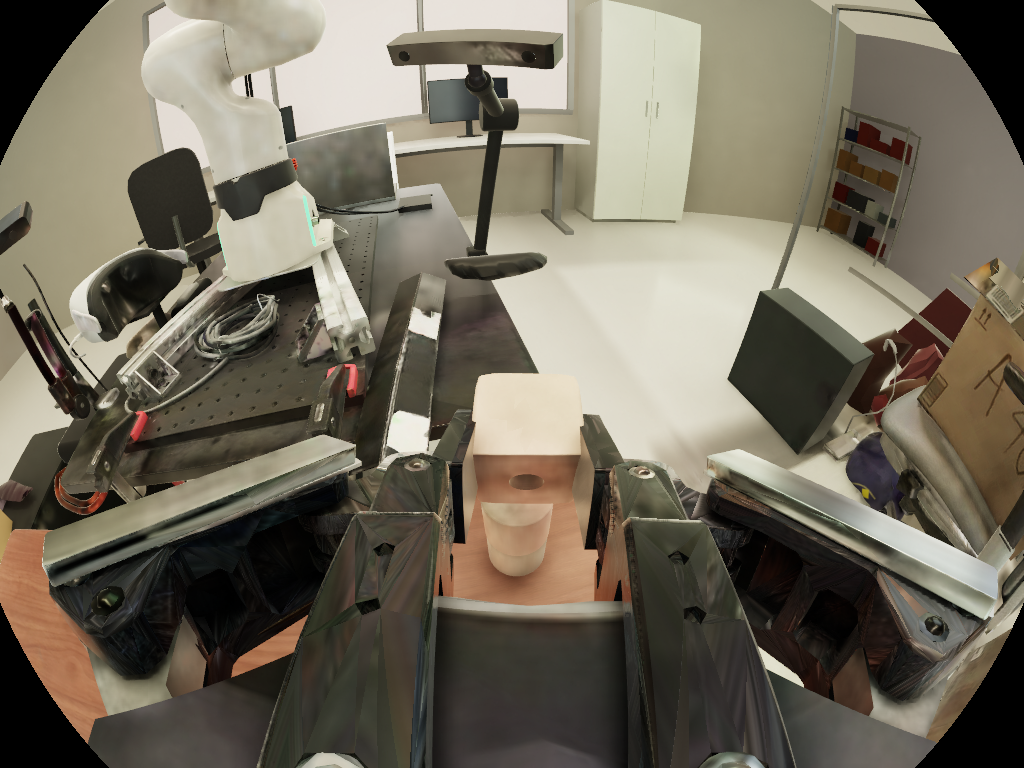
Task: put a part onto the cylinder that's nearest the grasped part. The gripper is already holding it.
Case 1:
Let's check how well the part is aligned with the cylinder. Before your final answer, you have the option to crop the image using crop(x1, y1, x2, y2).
crop(370, 320, 660, 610)
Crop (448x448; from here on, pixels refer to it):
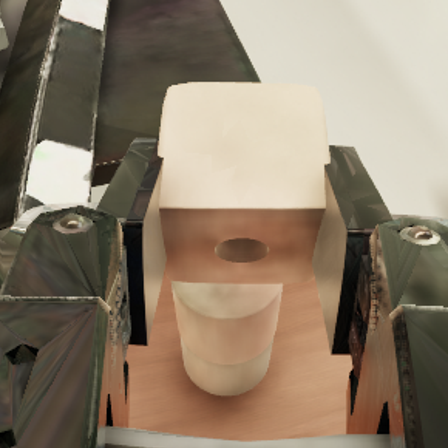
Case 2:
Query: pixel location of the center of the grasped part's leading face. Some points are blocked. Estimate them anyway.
(240, 225)
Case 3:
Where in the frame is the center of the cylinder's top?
(227, 268)
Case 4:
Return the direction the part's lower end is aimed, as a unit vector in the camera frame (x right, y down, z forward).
[0.01, 0.67, 0.75]
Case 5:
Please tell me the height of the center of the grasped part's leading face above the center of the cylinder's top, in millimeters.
25 mm
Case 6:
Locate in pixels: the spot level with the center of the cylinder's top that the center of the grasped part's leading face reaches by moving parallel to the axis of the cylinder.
(239, 285)
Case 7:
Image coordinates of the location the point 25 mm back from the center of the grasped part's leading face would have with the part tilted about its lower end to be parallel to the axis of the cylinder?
(242, 143)
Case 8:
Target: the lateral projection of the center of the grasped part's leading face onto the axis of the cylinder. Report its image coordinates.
(226, 207)
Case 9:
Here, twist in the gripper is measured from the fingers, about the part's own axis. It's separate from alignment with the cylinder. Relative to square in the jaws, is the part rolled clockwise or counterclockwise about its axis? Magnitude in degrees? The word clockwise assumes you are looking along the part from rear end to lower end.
counterclockwise, 1.3°
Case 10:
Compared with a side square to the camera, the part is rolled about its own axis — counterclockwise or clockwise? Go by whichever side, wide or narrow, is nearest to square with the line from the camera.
counterclockwise
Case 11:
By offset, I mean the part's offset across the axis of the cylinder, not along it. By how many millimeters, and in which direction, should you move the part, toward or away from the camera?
5 mm away from the camera
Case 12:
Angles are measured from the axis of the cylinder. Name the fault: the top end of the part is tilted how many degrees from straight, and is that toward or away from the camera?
7.4 degrees toward the camera
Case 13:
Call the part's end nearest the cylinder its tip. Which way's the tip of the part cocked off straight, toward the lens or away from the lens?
Away
